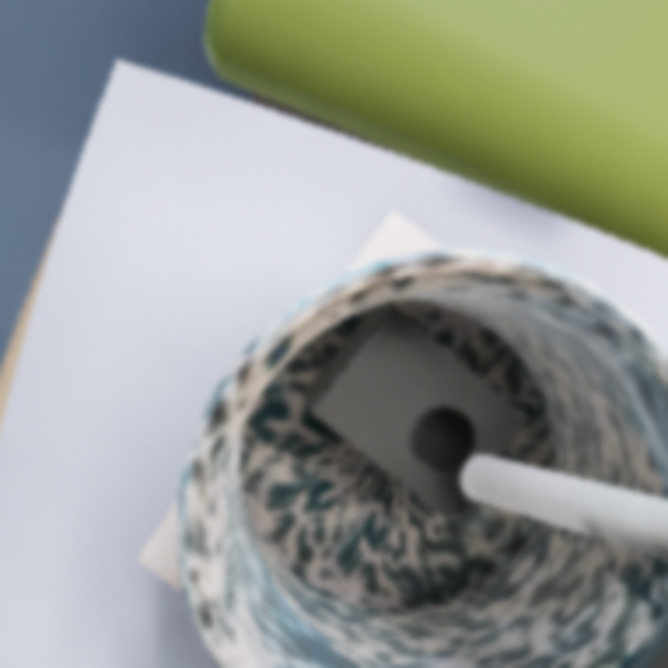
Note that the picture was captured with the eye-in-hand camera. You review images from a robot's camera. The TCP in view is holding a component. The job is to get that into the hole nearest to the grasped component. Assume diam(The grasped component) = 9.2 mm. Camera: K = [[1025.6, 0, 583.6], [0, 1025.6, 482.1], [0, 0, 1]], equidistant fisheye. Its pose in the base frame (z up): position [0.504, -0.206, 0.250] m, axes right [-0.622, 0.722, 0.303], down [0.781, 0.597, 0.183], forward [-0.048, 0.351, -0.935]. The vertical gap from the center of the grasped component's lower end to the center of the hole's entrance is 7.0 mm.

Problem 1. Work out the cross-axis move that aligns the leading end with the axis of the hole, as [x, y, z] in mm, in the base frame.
[-1.7, -8.1, 0.0]
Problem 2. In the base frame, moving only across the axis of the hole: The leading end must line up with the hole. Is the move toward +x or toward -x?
-x
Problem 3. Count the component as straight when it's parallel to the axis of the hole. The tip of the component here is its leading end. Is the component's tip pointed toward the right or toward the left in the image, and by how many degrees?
Toward the left, 22°
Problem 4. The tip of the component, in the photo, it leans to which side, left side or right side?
left
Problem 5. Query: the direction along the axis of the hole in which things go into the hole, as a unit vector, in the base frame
[0.00, 0.00, -1.00]
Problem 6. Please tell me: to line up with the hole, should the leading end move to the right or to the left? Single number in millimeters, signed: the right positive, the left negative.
-5.0
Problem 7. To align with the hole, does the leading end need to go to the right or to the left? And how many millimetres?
Left, 5.0 mm
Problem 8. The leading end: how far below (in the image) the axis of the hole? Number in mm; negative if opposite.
6.6
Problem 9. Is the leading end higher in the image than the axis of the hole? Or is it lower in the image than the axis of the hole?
Lower
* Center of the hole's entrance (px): (443, 439)
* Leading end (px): (474, 475)
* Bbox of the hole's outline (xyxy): [410, 407, 474, 471]
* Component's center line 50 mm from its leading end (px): (643, 522)
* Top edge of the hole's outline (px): (442, 406)
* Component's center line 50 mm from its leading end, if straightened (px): (539, 532)
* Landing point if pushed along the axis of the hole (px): (467, 469)
